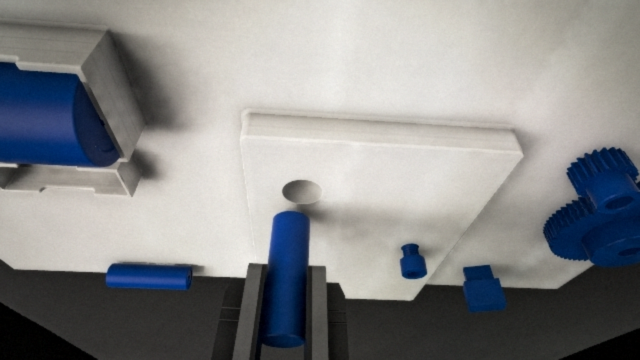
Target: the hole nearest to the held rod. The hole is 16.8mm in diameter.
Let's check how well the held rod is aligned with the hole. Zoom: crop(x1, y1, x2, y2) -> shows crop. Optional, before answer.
crop(120, 90, 390, 360)
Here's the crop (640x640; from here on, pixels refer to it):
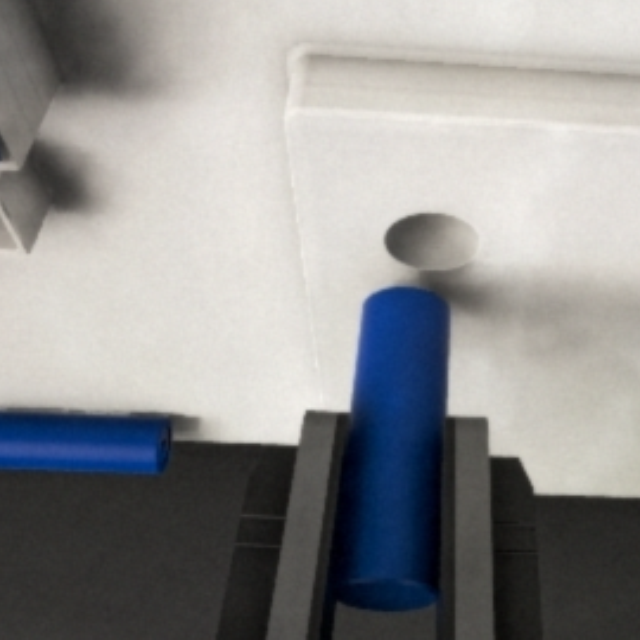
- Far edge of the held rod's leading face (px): (406, 332)
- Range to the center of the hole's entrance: 15.1 cm
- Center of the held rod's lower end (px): (406, 309)
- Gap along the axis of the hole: 8 mm

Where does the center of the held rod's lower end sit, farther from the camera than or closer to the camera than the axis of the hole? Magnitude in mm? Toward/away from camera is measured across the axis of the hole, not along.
Farther, 10 mm

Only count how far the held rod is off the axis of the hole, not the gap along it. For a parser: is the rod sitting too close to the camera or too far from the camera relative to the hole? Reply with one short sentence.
It is too far from the camera.
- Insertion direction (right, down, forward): [0.00, -0.78, 0.63]

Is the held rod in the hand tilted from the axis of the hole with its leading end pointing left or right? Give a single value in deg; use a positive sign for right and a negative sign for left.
0.7
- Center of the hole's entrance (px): (432, 243)
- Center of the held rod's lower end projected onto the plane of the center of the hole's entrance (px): (409, 275)
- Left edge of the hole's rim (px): (384, 240)
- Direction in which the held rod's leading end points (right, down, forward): [0.02, -0.78, 0.63]
